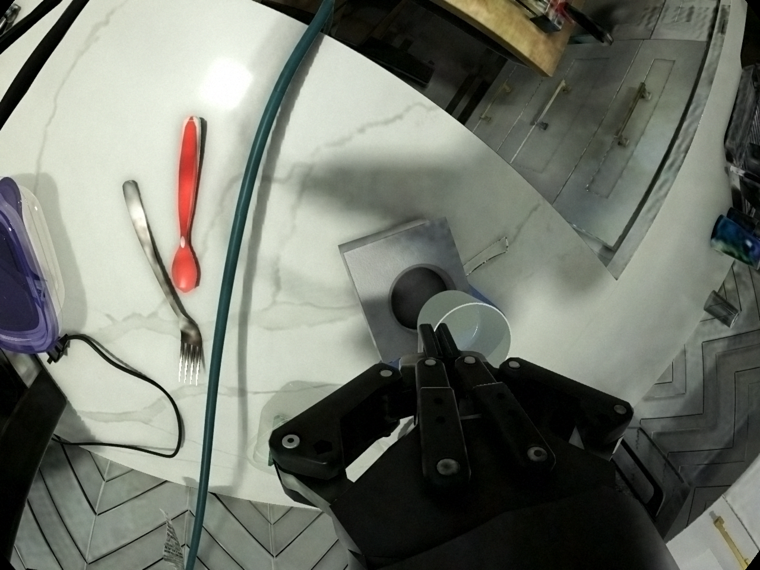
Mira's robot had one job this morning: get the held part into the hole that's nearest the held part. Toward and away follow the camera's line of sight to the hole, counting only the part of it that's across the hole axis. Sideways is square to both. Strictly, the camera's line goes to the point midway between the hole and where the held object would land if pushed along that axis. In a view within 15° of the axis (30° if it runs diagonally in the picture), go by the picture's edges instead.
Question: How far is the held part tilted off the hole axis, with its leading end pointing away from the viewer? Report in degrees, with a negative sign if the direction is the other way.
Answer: 3
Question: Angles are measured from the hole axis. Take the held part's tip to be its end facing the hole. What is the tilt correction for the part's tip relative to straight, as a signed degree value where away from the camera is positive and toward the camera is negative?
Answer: -3°
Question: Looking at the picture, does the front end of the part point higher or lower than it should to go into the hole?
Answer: higher
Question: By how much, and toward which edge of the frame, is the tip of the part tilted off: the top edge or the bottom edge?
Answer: 8° toward the top edge
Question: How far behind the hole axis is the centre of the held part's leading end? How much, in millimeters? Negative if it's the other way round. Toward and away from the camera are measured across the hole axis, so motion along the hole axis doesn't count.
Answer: 18
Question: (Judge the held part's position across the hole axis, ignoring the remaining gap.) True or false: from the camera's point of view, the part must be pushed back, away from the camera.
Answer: False
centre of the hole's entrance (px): (423, 300)
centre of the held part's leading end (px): (449, 322)
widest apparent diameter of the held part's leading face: 66 px
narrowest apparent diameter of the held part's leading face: 60 px
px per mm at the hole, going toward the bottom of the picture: 1.4
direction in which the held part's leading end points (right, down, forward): [-0.05, -0.15, 0.99]
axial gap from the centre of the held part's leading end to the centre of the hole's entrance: 14 mm
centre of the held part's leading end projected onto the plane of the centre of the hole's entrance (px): (442, 319)
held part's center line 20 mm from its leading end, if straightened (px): (461, 327)
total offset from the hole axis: 20 mm
